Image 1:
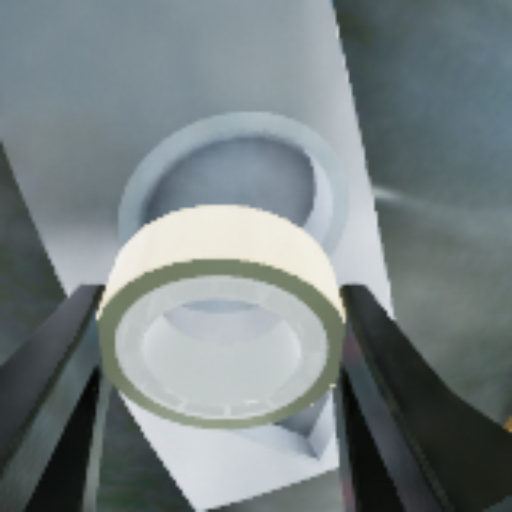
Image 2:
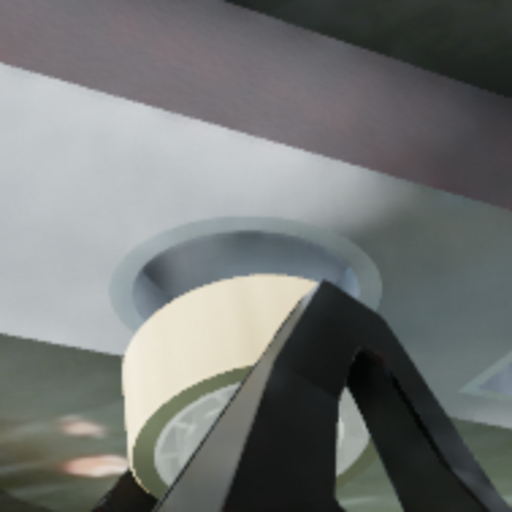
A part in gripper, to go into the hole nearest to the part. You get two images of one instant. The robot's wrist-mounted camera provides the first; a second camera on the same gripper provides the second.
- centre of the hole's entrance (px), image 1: (239, 221)
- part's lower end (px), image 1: (222, 297)
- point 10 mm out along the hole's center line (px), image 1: (251, 244)
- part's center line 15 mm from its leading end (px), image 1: (221, 347)
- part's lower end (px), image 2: (247, 361)
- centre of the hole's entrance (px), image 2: (246, 298)
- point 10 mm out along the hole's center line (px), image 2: (246, 344)
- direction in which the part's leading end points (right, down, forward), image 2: [-0.17, -0.69, 0.70]
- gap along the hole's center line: 19 mm
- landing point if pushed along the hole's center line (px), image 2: (246, 269)
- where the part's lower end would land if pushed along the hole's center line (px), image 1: (204, 248)
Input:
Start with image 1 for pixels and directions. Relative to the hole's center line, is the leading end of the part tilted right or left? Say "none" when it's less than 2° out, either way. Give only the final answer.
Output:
right
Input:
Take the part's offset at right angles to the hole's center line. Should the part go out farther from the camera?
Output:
No
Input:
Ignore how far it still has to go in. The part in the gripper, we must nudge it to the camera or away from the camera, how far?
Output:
To the camera, 3 mm.
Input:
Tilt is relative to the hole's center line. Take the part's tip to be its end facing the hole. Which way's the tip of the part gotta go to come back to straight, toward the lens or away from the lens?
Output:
Toward
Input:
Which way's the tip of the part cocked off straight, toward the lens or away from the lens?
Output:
Away
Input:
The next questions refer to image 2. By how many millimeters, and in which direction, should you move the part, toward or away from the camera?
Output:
10 mm away from the camera
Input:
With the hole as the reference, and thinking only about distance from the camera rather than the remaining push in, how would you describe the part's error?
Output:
Closer to the camera than the target
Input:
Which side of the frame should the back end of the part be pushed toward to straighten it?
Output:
Left
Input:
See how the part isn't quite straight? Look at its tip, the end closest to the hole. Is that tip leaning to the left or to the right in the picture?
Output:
Left
